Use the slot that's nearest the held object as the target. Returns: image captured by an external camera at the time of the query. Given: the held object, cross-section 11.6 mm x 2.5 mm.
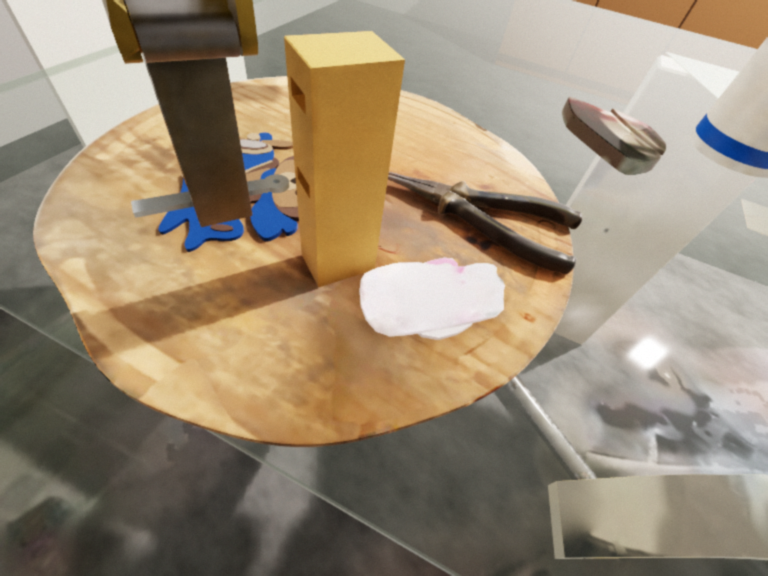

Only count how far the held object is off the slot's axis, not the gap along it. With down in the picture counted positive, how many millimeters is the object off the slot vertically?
-1.8 mm

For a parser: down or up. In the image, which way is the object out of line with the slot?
up

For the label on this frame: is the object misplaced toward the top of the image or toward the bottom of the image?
Top
